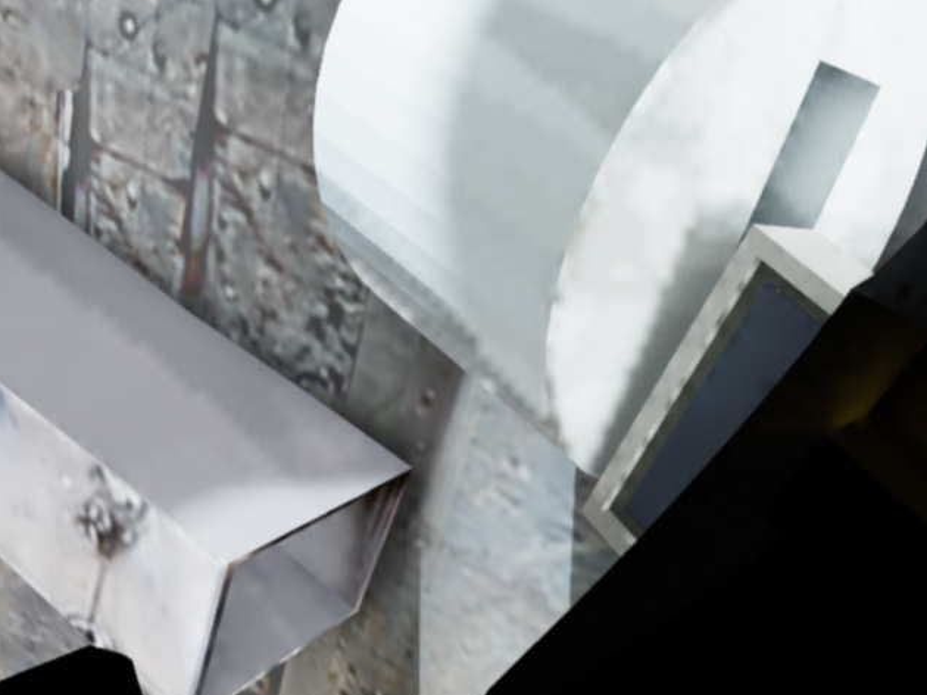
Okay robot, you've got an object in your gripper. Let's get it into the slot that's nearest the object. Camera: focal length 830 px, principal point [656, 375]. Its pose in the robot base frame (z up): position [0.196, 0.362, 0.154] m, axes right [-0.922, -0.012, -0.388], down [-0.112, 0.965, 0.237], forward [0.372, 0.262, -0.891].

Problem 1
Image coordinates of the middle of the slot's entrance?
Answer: [774, 245]
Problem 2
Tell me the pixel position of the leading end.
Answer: [694, 375]
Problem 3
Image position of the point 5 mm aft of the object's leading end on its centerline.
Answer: [724, 403]
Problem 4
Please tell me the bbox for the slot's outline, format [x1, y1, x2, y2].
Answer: [670, 59, 881, 398]
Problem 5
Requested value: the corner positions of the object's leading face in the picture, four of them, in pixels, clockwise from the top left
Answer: [752, 223], [816, 230], [651, 487], [580, 511]
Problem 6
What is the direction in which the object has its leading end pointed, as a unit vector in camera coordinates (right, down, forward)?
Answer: [-0.65, -0.63, 0.42]
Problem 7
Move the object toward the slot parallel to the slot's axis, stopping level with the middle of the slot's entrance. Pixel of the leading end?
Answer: [665, 355]
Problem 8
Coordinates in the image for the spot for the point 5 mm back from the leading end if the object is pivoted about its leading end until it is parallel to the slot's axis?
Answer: [727, 398]
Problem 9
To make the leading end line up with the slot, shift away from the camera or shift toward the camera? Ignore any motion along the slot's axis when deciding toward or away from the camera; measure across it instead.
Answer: Away
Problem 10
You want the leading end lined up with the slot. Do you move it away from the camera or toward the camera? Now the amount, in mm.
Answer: 8 mm away
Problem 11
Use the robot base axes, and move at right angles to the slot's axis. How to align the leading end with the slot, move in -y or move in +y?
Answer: -y
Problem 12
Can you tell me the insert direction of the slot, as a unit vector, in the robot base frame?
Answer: [0.89, -0.37, -0.26]
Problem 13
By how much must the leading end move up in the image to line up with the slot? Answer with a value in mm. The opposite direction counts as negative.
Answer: 18
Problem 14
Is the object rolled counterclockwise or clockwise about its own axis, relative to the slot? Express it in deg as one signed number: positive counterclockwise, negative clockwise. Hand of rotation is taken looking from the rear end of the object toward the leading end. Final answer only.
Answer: 0
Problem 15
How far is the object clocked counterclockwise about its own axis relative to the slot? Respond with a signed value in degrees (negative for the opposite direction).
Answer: 0
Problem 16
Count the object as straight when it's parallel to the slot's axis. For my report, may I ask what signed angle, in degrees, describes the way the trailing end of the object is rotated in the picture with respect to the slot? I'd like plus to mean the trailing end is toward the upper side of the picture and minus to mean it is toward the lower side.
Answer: -7°
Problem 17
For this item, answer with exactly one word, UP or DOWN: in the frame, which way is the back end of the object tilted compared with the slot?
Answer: DOWN
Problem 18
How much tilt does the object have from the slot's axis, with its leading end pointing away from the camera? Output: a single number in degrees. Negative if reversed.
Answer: -2
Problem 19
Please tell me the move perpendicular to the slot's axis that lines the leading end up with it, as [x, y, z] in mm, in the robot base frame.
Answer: [-8.9, -12.0, -13.2]
